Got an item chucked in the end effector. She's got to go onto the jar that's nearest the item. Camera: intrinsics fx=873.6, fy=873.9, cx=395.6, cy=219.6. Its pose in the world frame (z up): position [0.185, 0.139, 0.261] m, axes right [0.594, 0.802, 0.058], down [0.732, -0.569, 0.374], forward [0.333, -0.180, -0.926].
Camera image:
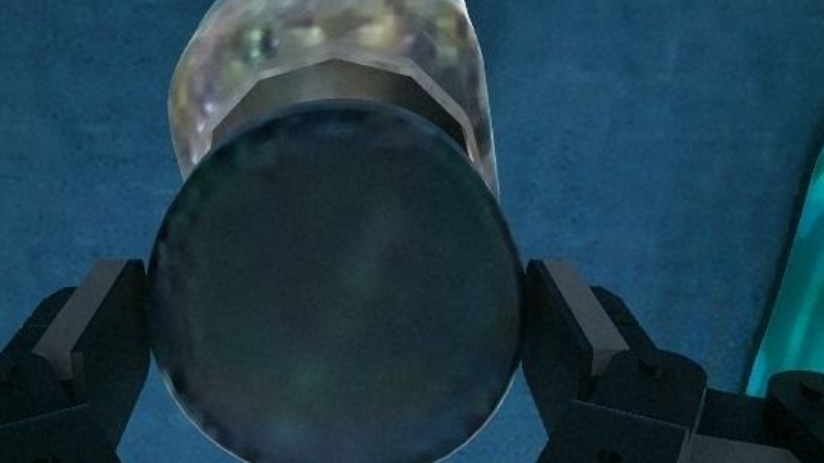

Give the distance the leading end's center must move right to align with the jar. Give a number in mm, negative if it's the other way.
-0.5

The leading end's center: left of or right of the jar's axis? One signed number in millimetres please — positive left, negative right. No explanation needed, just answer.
-0.5
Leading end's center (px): (342, 282)
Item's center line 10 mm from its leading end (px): (342, 303)

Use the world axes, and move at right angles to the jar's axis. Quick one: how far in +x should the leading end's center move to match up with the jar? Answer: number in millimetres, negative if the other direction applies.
-5.6
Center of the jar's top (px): (339, 201)
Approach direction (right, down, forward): [-0.06, -0.37, 0.93]

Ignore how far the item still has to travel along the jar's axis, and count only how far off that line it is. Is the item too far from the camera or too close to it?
Too far from the camera, by 6.7 mm.

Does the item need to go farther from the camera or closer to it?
Closer to the camera, by 6.7 mm.

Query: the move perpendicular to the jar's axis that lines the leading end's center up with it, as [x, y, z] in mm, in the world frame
[-5.6, 3.8, 0.0]
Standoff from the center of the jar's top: 23.9 mm
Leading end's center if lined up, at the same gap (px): (339, 248)

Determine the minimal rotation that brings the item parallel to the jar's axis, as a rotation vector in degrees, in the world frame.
[3, 4, 0]

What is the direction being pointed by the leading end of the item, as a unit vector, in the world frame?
[0.07, -0.05, -1.00]
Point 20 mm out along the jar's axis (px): (339, 240)

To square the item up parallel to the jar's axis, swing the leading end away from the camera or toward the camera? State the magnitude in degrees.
5 deg toward

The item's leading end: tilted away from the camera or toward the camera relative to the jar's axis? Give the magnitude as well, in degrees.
5 deg away
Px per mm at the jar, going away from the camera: 4.6

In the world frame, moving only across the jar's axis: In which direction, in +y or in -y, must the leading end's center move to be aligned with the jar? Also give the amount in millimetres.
3.8 mm +y
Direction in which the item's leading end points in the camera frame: [-0.06, -0.29, 0.95]

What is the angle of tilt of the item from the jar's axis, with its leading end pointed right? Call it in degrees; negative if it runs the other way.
0
